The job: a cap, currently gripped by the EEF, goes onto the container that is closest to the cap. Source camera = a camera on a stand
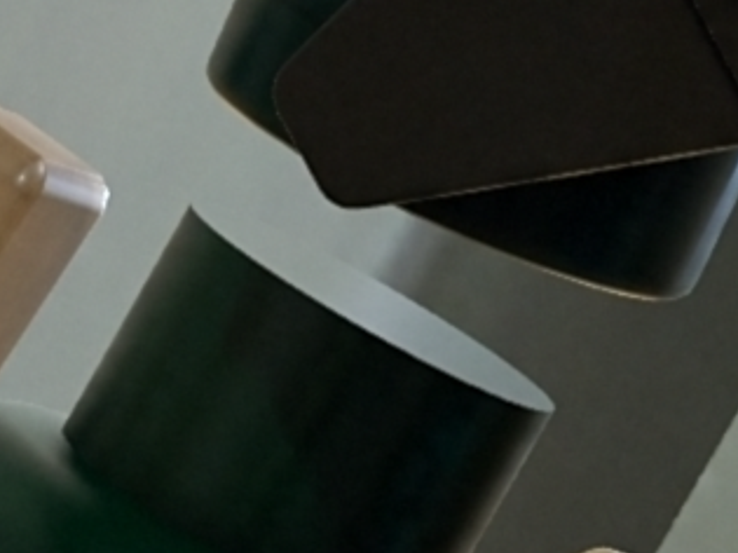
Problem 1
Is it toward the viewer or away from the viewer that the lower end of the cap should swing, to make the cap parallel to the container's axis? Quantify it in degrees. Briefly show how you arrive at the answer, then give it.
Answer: If it were straight, the cap would be seen about 85° from end-on
It's seen about 81° from end-on
Its top leans 85 - 81 = 4° toward the viewer, so its lower end points away from the viewer
So: 4° toward

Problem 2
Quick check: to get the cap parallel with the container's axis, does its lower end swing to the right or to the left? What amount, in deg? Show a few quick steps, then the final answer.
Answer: Lower end at [445, 185]
10 mm back along its center line: [502, 63]
If it were straight, that would be at [513, 68]
The difference has a component of 11.8 px to the left
At about 13.59 px/mm, that's 11.8 / 13.59 = 0.9 mm
Its top leans asin(0.9 / 10) = 5° that way, so its lower end points to the right
So: 5° left
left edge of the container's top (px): [189, 199]
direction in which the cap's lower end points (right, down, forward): [-0.42, 0.89, 0.17]
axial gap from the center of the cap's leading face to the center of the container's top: 10.4 mm
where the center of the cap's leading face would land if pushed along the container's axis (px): [376, 307]
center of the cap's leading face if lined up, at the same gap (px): [442, 183]
